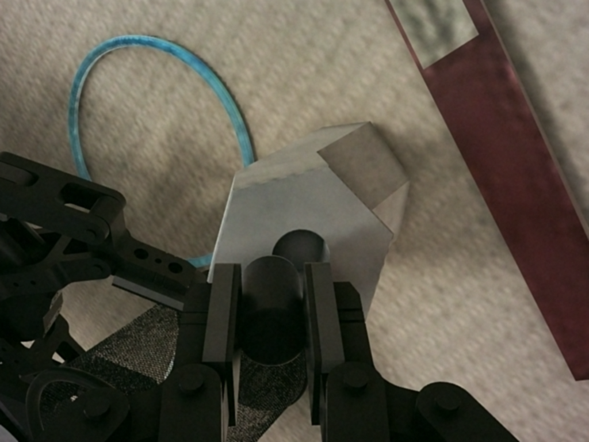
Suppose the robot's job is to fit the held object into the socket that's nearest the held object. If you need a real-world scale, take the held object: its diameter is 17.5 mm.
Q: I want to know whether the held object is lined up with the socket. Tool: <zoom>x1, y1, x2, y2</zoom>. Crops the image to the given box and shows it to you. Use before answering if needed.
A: <zoom>120, 190, 350, 420</zoom>
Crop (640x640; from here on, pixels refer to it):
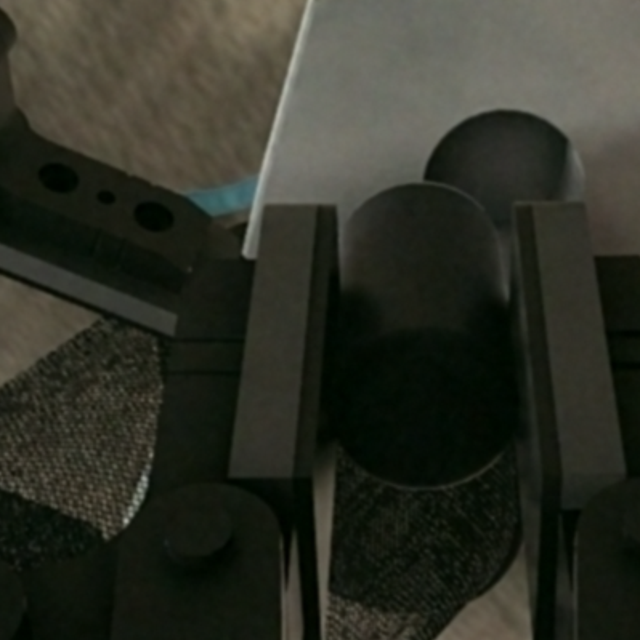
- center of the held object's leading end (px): [418, 248]
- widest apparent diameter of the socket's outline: 164 px
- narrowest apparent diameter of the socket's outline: 156 px
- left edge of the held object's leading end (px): [338, 262]
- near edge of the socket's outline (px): [489, 110]
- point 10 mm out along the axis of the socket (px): [510, 213]
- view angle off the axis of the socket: 16 degrees
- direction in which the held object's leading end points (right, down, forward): [-0.05, -0.41, 0.91]
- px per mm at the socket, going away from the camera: 8.6
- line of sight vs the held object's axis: 29 degrees
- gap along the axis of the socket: 1.01 cm
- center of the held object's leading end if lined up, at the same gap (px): [510, 213]
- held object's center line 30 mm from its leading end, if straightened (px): [427, 343]
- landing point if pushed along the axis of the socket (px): [416, 222]
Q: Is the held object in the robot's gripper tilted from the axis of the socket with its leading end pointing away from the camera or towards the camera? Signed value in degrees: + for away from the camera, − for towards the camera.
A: -12
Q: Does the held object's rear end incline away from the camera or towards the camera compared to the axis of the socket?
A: away
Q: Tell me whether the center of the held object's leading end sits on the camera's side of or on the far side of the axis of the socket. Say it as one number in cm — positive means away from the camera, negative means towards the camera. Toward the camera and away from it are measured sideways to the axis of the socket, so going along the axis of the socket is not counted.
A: 0.20
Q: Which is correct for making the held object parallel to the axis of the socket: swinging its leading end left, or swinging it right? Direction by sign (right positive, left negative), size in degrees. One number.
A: -3
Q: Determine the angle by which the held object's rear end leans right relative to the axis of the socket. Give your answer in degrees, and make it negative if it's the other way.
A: -3
